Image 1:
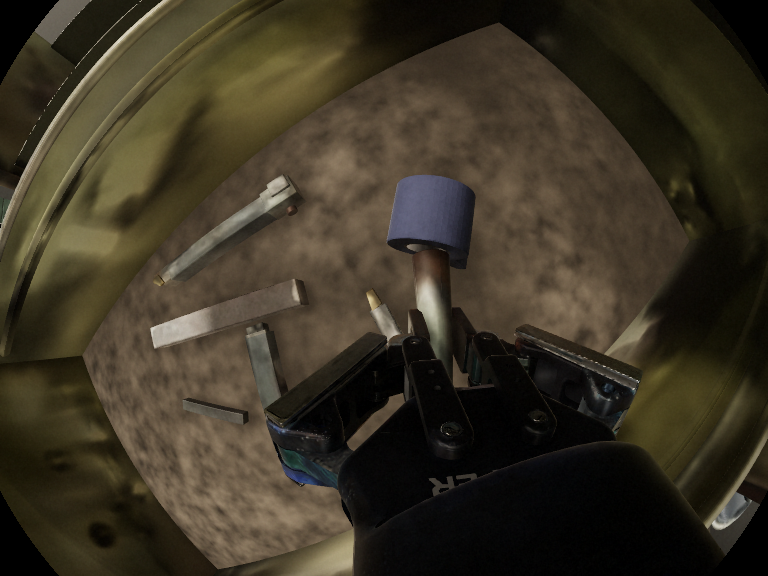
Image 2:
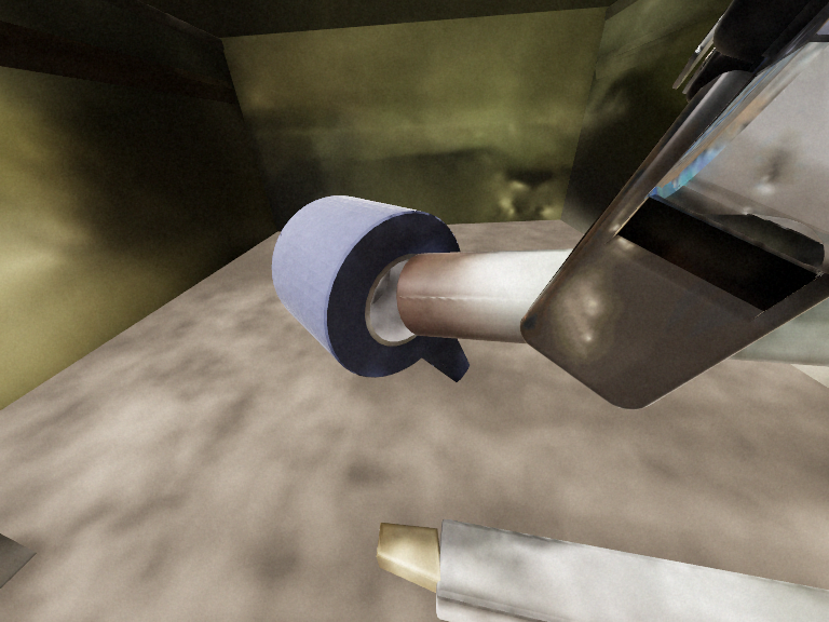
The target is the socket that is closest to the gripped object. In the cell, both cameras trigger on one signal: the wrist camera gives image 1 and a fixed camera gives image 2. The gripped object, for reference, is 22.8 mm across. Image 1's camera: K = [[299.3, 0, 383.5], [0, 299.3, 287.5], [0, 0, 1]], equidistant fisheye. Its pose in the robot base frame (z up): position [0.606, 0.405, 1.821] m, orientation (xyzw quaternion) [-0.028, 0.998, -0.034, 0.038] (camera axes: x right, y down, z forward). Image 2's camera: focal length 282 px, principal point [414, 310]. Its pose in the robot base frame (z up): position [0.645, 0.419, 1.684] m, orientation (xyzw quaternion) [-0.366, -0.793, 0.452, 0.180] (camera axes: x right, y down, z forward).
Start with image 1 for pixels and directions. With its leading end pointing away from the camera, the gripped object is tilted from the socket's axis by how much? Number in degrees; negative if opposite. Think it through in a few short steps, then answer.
If it were straight, the gripped object would be seen about 79° from end-on
It's seen about 66° from end-on
Its rear end leans 79 - 66 = 13° towards the camera, so its leading end points away from the camera
So: 13
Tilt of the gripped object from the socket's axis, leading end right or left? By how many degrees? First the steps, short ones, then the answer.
Leading end at [430, 257]
50 mm back along its center line: [436, 341]
If it were straight, that would be at [415, 340]
The difference has a component of 19.4 px right
At about 1.76 px/mm, that's 19.4 / 1.76 = 11.0 mm
Its rear end leans asin(11.0 / 50) = 13° that way, so its leading end points left
So: 13° left
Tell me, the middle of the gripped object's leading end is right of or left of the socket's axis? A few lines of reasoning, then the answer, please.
Leading end at [430, 257], socket at [427, 249]
Gap along the axis ≈ 4.5 mm
Pushed straight in, it lands at [431, 249]
Its miss has a component of 4.3 px right
Scale that way ≈ 1.66 px/mm
Offset = 4.3 / 1.66 = 2.6 mm
So: Right
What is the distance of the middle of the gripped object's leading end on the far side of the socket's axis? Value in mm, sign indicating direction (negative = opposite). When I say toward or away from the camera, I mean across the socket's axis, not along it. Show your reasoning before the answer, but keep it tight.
Image 1: leading end at [430, 257], socket at [427, 249]
Image 2: leading end at [423, 294], socket at [406, 302]
Let g be the gap along the axis, d the offset away from image 1's camera, and s the offset to the right in image 1
s ≈ 2.6 mm
In image 1 it looks 3.8 mm out along the axis: 0.98 g + 0.2 d = 3.8
In image 2 it looks -3.9 mm across the axis (down is positive): 0.7 d - 0.71 s = -3.9
Solving: g = 4.5 mm, d = -2.9 mm
So: -2.9
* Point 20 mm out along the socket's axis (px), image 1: [421, 282]
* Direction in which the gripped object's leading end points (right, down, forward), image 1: [-0.02, -0.95, 0.32]
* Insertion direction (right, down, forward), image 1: [0.18, -0.98, 0.06]
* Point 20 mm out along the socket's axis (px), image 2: [459, 330]
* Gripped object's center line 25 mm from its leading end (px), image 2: [511, 297]
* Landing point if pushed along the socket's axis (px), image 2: [412, 289]
